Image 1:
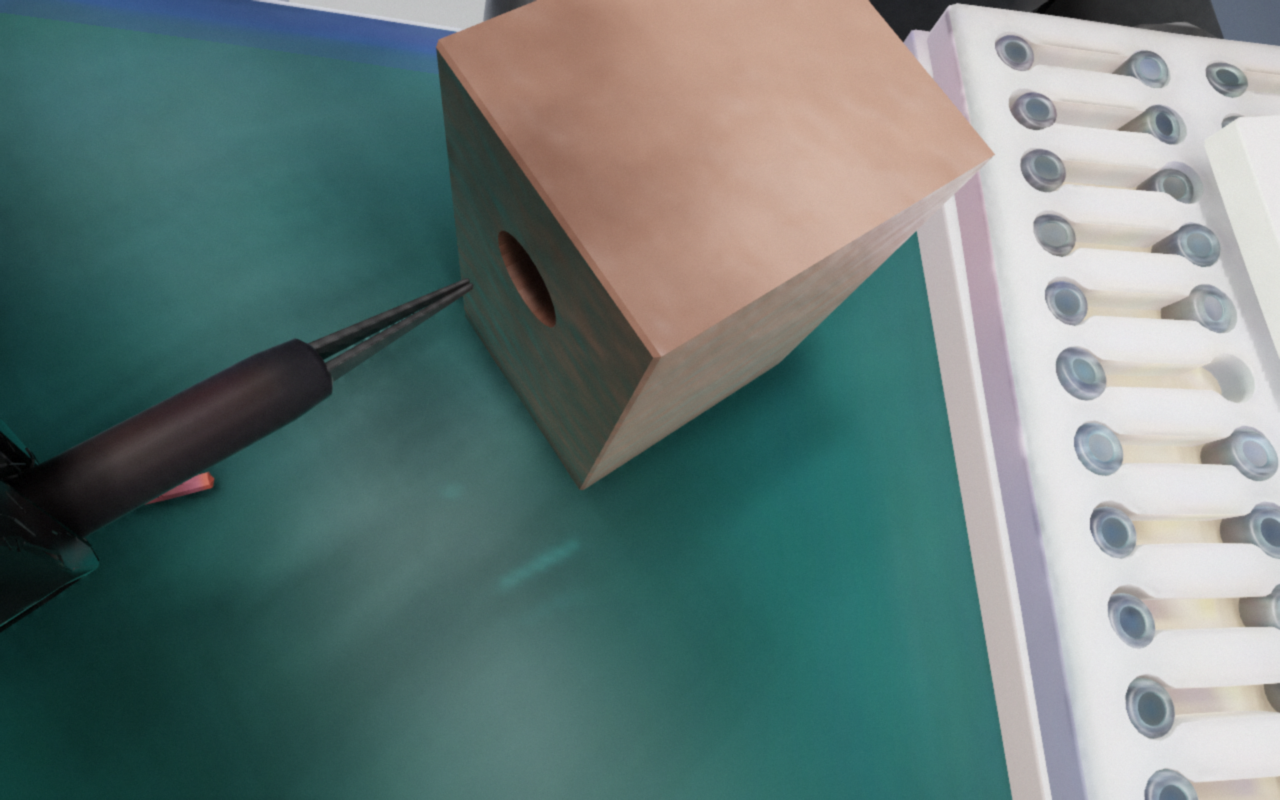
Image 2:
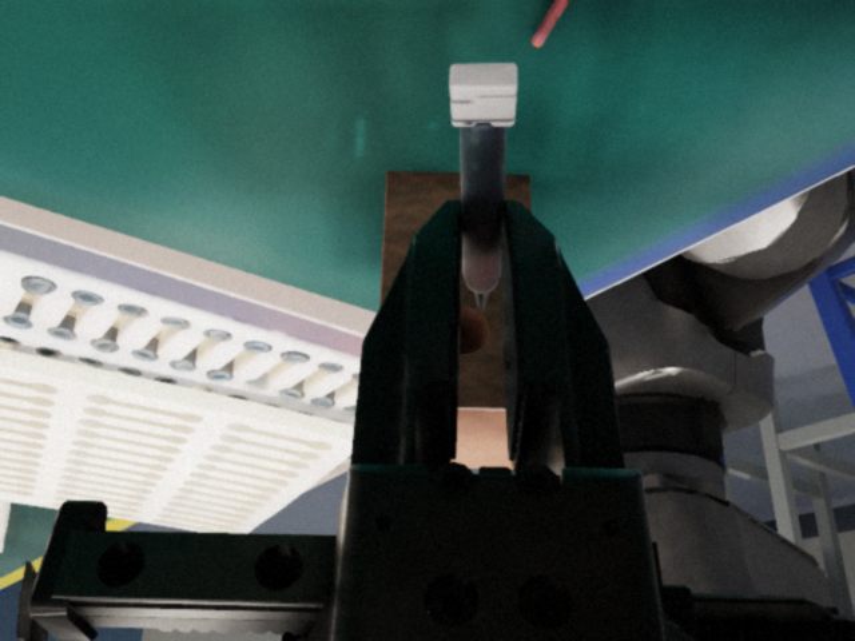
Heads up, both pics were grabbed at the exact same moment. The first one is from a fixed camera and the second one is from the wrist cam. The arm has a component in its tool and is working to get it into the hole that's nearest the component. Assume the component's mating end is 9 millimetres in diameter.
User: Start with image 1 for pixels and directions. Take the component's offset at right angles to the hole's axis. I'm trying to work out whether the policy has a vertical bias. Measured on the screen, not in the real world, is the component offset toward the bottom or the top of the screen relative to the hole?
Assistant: Top

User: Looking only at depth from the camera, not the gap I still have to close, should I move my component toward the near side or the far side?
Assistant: Toward the near side.

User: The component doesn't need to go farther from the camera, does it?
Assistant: No, it doesn't.

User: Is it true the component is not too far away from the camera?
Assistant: No

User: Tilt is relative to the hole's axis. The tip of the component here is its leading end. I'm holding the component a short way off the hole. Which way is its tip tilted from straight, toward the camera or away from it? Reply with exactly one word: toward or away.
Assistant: away
